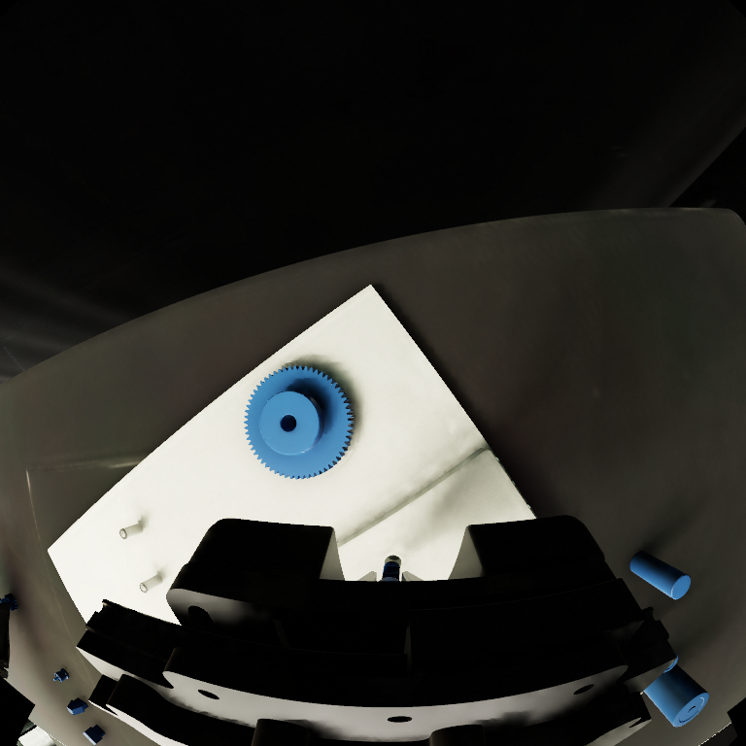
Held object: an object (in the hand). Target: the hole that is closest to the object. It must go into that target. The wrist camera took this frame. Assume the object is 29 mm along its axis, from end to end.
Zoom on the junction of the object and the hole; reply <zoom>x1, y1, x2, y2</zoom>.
<zoom>350, 500, 450, 600</zoom>
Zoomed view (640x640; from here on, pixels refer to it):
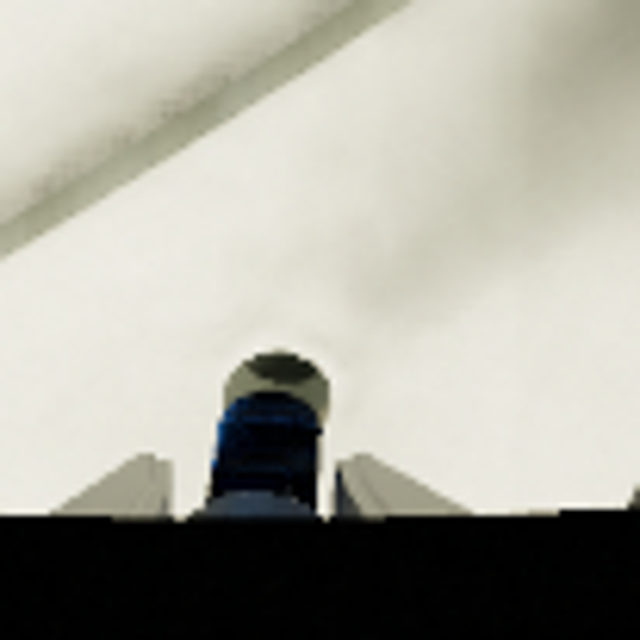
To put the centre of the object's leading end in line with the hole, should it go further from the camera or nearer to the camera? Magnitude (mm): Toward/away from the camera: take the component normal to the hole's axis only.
Further, 2.3 mm
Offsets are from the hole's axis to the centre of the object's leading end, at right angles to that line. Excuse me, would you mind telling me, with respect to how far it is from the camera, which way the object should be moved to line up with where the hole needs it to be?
Farther from the camera
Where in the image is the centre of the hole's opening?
(278, 399)
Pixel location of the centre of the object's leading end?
(269, 431)
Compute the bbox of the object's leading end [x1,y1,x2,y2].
[216, 387, 322, 475]
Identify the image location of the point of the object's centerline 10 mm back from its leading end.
(262, 493)
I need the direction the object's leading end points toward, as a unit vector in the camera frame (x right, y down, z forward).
[0.10, 0.05, 0.99]
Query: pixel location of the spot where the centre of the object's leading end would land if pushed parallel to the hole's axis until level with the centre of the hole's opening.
(277, 374)
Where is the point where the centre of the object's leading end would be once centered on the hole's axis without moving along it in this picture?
(269, 457)
